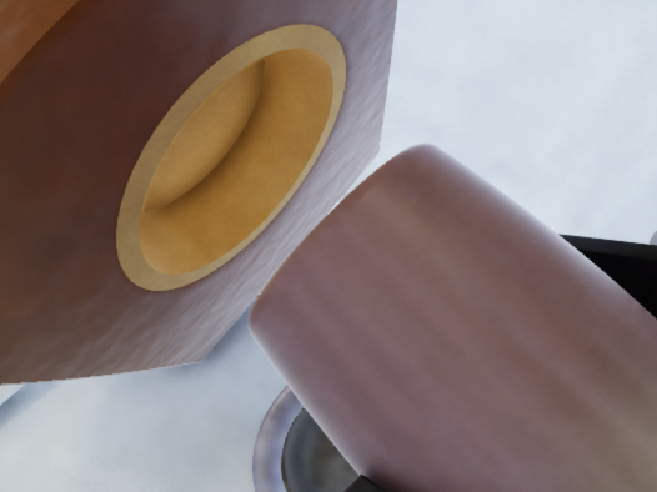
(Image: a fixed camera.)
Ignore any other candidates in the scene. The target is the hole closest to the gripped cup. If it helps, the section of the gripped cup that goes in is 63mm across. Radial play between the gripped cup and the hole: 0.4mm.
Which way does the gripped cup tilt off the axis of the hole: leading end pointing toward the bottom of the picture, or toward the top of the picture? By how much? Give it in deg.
6 deg up
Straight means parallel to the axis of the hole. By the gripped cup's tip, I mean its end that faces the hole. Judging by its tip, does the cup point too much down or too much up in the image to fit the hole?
up
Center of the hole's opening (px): (248,171)
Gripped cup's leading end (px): (341,238)
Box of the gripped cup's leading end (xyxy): [243, 138, 427, 326]
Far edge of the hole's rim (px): (283,197)
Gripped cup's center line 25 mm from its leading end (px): (423,318)
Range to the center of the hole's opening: 9.7 cm
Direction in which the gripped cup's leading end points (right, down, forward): [-0.69, -0.68, 0.26]
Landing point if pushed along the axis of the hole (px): (252,168)
